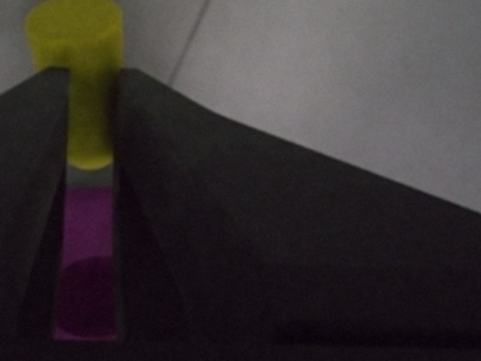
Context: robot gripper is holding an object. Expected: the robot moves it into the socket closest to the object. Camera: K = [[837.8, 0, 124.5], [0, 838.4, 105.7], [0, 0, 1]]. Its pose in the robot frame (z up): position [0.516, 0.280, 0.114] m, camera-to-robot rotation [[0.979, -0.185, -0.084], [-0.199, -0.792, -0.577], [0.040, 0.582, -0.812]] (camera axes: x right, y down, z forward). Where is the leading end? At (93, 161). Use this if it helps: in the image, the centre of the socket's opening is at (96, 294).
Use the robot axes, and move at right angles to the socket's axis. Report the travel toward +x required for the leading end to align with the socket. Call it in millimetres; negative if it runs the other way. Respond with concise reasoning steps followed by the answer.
Move to the right ≈ -2.8 mm, along [0.99, -0.10, -0.10]
Move away from the viewer ≈ -7.9 mm, along [-0.10, 0.01, -0.99]
x: -2.8 × 0.99 + -7.9 × -0.1 = -2.0 mm
Answer: -2.0

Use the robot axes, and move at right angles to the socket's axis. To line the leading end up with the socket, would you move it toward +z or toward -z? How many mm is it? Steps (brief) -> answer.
Move to the right ≈ -2.8 mm, along [0.99, -0.10, -0.10]
Move away from the viewer ≈ -7.9 mm, along [-0.10, 0.01, -0.99]
z: -2.8 × -0.1 + -7.9 × -0.99 = 8.1 mm
Answer: 8.1 mm +z

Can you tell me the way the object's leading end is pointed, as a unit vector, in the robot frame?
[-0.11, -0.99, 0.01]

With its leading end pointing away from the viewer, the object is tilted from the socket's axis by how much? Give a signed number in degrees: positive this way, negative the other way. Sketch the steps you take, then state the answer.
Leading end at (93, 161)
20 mm back along its center line: (76, 45)
If it were straight, that would be at (75, 46)
The difference has a component of 1.0 px away from the viewer
At about 3.86 px/mm, that's 1.0 / 3.86 = 0.3 mm
Its tail end leans asin(0.3 / 20) = 1° that way, so its leading end points toward the viewer
Answer: -1

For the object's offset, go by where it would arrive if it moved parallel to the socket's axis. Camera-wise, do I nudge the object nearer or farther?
nearer

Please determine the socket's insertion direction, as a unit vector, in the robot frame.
[-0.10, -0.99, 0.00]

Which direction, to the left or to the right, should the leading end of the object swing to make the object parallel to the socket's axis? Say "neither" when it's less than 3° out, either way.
neither

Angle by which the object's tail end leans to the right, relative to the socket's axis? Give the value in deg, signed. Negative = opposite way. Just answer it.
1

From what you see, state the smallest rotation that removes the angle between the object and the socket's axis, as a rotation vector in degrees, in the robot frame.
[1, 0, 0]

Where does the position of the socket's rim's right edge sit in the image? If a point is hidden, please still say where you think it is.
(148, 285)

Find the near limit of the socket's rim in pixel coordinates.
(103, 336)

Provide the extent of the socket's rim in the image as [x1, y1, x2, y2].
[44, 256, 149, 338]

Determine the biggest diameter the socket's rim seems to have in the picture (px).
105

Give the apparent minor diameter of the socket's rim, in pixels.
80

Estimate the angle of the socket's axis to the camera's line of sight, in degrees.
42

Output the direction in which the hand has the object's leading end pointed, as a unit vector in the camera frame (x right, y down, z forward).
[0.09, 0.82, 0.57]

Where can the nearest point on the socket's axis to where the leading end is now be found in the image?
(80, 199)

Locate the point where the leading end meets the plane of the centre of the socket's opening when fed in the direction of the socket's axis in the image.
(108, 255)
